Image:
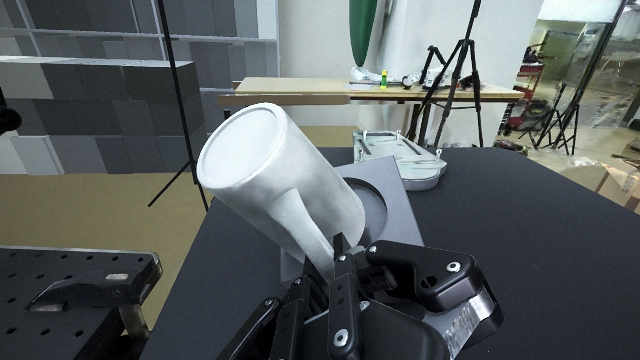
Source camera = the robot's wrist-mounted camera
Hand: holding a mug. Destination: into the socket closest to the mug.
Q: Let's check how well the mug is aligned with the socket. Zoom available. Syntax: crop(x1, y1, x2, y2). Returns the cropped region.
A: crop(210, 60, 480, 330)
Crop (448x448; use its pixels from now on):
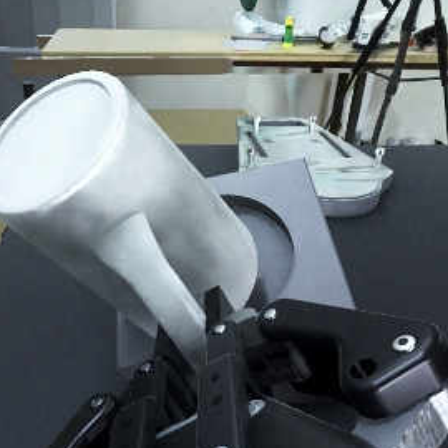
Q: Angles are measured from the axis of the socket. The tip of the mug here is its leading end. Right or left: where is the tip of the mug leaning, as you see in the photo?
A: right
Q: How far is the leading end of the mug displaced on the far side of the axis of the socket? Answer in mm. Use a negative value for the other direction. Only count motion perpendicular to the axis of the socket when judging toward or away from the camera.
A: -9.7
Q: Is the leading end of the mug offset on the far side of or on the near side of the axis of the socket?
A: near side
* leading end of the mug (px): [189, 271]
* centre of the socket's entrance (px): [220, 253]
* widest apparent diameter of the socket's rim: 143 px
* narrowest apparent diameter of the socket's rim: 126 px
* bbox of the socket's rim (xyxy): [151, 194, 294, 322]
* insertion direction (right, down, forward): [0.21, 0.57, 0.79]
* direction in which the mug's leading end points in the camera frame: [0.44, 0.52, 0.73]
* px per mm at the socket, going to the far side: 1.4
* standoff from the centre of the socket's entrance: 10.5 mm
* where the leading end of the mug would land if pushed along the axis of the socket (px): [192, 278]
